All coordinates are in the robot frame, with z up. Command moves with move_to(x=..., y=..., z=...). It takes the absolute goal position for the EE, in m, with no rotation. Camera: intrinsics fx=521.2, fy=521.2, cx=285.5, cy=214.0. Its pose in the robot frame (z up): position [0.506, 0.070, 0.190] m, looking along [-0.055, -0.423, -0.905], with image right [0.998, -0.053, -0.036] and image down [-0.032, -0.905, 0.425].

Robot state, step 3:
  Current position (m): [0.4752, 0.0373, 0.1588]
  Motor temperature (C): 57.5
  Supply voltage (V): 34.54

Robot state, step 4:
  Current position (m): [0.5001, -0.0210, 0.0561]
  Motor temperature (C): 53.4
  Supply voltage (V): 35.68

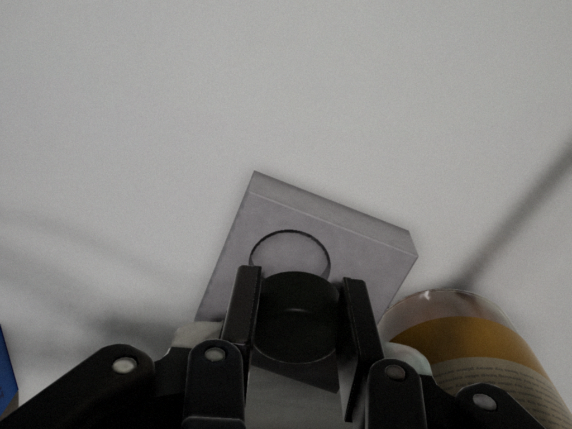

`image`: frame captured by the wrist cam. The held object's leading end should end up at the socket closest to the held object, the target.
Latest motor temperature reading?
53.4 C
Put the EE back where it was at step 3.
move_to(x=0.4752, y=0.0373, z=0.1588)
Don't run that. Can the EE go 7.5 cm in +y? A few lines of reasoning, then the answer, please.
Now at [0.5001, -0.0210, 0.0561]
Move by [0.0000, 0.0750, 0.0000]
x: 0.5001 + 0.0000 = 0.5001
y: -0.0210 + 0.0750 = 0.0540
z: 0.0561 + 0.0000 = 0.0561
So: move_to(x=0.5001, y=0.0540, z=0.0561)
